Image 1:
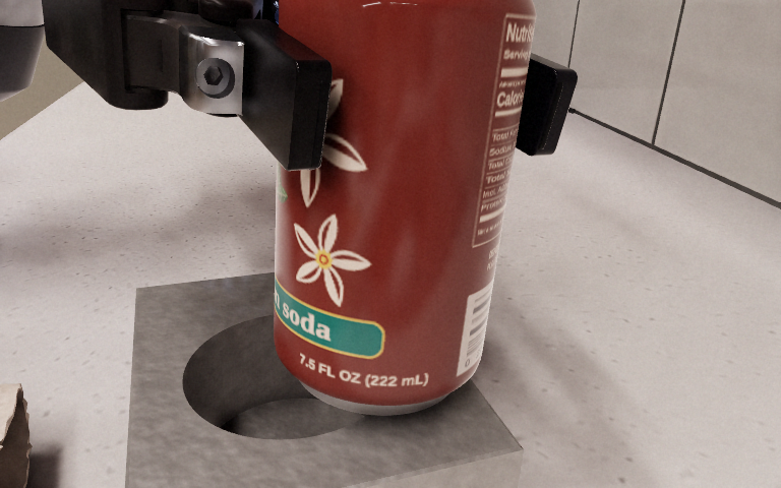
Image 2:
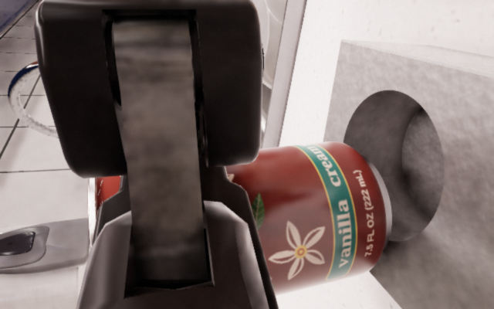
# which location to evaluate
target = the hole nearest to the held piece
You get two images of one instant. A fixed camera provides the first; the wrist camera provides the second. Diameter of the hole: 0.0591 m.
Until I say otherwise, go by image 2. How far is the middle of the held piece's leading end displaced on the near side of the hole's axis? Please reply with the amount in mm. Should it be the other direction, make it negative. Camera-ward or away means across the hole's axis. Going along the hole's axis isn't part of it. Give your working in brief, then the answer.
Image 2: leading end at (356, 204), hole at (383, 165)
Image 1: leading end at (376, 365), hole at (291, 366)
Let g be the gap along the axis, d the offset away from image 2's camera, and s the offset downward in image 2
s ≈ 15.1 mm
In image 2 it looks 12.3 mm out along the axis: 0.78 g + 0.62 d - 0.04 s = 12.3
In image 1 it looks -1.2 mm out along the axis: 0.81 g - 0.44 d + 0.38 s = -1.2
Solving: g = 1.6 mm, d = 18.8 mm
Final answer: -18.8

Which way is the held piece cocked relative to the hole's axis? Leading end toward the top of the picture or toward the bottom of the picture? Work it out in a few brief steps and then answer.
Leading end at (356, 204)
30 mm back along its center line: (294, 214)
If it were straight, that would be at (294, 210)
The difference has a component of 4.7 px toward the bottom of the picture
At about 2.45 px/mm, that's 4.7 / 2.45 = 1.9 mm
Its tail end leans asin(1.9 / 30) = 4° that way, so its leading end points toward the top of the picture
Final answer: Up

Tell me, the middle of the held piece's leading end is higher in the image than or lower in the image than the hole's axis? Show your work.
Leading end at (356, 204), hole at (383, 165)
Gap along the axis ≈ 1.7 mm
Pushed straight in, it lands at (359, 203)
Its miss has a component of 36.3 px toward the bottom of the picture
Scale that way ≈ 2.4 px/mm
Offset = 36.3 / 2.4 = 15.1 mm
Final answer: Lower
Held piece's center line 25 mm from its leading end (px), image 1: (383, 285)
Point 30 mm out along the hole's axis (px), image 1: (288, 272)
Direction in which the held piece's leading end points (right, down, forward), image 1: [-0.08, 0.93, 0.37]
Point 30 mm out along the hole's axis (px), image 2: (316, 169)
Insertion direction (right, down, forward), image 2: [0.95, -0.04, 0.31]
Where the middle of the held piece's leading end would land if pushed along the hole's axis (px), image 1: (375, 370)

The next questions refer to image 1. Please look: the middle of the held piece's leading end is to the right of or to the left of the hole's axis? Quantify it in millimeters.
Right, 23.9 mm
